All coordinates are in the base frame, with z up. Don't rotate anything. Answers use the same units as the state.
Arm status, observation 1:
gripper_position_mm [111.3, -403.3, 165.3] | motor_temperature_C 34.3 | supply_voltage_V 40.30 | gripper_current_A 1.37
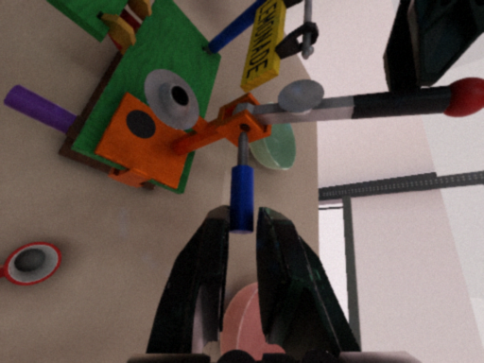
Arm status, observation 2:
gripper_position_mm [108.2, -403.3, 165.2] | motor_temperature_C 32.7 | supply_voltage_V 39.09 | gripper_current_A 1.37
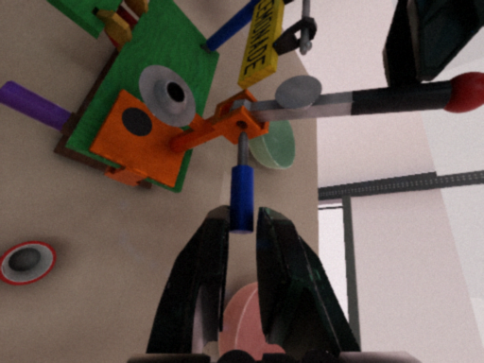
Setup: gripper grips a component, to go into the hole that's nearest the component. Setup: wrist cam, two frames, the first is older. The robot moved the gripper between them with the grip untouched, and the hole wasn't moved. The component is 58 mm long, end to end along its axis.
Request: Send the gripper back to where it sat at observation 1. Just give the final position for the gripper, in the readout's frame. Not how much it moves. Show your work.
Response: Now at [108.2, -403.3, 165.2]
Move by [3.1, 0.0, 0.1]
x: 108.2 + 3.1 = 111.3
y: -403.3 + 0.0 = -403.3
z: 165.2 + 0.1 = 165.3
=> [111.3, -403.3, 165.3]
